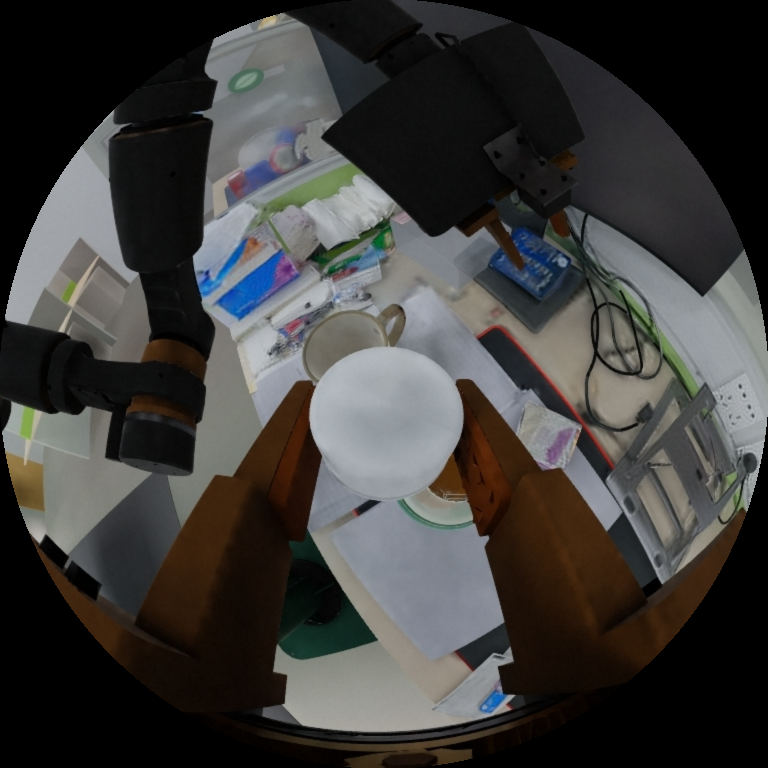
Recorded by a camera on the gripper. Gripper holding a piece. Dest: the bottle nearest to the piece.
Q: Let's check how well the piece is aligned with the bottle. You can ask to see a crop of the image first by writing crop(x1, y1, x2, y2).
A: crop(270, 270, 580, 580)
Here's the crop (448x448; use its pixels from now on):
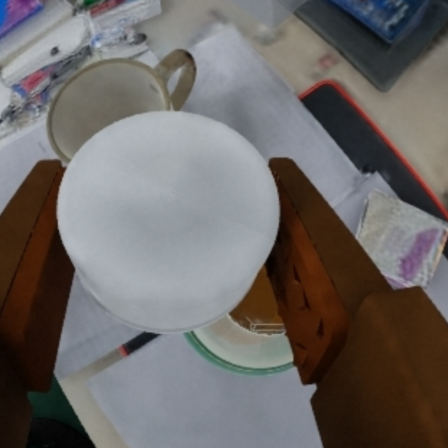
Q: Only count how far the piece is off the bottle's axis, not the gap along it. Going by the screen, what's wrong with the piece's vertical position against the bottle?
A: It's high
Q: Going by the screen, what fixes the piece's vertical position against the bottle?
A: Bring it lower
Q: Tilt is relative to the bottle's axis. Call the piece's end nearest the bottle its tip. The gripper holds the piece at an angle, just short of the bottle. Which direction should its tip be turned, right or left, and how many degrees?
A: Right, 10 degrees
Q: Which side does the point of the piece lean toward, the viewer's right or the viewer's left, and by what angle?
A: The viewer's left, 10°
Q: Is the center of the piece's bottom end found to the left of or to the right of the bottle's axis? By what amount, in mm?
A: Left, 20.1 mm
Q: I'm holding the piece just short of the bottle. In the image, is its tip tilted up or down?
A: Down
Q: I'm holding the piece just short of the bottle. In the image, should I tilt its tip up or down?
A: Up
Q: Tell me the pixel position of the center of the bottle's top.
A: (274, 280)
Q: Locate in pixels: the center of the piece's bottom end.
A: (167, 241)
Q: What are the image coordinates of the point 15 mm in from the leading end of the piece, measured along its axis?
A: (168, 196)
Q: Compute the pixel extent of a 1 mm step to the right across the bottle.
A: 4.3
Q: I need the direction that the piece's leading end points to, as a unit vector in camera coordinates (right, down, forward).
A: [-0.01, 0.56, 0.83]
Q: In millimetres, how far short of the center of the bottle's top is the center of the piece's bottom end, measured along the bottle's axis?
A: Hard to tell from nearly end-on: about 21 to 32 mm. A look from the side would help.
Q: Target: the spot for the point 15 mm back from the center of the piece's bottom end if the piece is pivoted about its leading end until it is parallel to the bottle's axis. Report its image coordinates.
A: (147, 220)
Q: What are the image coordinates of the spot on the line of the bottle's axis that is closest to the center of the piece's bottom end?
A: (293, 267)
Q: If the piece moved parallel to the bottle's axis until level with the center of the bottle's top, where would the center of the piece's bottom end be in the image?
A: (187, 262)
